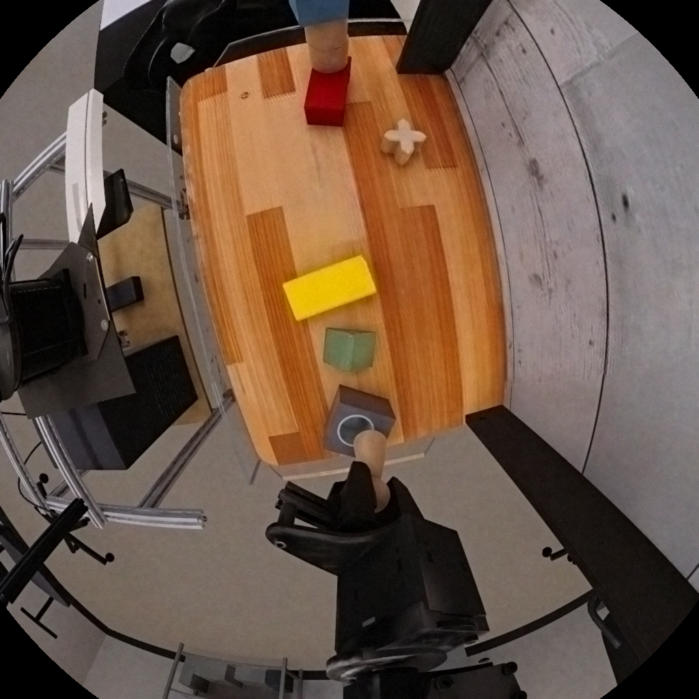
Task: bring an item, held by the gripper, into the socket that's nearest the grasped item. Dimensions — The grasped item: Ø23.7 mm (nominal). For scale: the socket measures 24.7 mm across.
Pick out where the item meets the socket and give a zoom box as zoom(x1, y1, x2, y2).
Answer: zoom(310, 380, 420, 490)
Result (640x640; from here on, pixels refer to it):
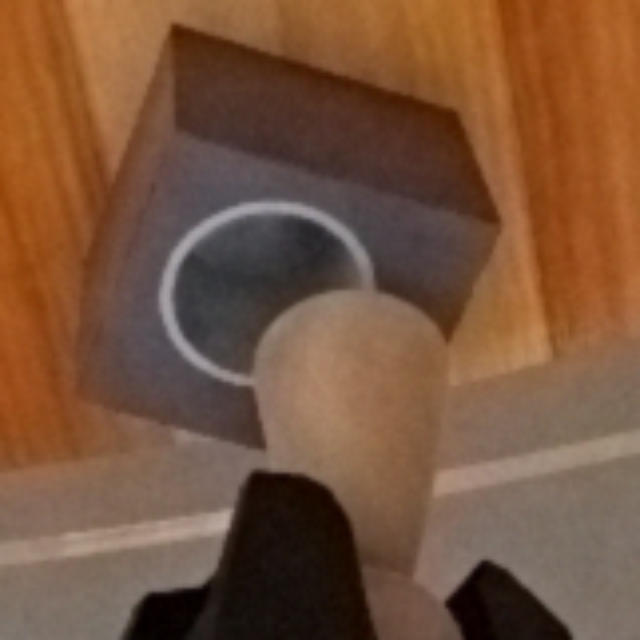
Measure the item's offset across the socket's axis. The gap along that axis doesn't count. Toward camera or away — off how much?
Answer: 1.6 mm away from the camera.
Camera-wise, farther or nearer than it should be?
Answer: Farther
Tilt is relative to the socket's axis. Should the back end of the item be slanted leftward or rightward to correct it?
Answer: It should be slanted rightward.
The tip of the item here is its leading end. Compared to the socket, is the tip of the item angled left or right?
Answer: Right.
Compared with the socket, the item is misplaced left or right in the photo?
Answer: Right
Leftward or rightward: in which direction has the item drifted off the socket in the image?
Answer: Rightward
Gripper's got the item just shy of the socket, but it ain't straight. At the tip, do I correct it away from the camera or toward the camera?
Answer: Away
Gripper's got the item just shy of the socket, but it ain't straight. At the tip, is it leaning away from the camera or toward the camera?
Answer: Toward
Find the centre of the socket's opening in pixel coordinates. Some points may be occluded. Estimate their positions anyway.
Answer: [268, 297]
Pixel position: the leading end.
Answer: [351, 370]
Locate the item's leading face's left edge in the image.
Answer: [253, 381]
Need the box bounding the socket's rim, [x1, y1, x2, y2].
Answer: [172, 212, 363, 377]
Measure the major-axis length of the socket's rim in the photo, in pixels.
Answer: 192
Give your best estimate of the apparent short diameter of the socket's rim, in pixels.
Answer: 163
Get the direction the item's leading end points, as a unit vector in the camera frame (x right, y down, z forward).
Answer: [0.04, -0.30, 0.95]
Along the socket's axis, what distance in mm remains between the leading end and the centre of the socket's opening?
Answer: 18.2 mm
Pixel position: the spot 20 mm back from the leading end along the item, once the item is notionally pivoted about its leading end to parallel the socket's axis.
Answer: [370, 465]
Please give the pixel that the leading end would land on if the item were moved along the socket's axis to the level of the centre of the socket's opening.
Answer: [337, 297]
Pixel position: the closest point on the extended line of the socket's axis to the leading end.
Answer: [277, 370]
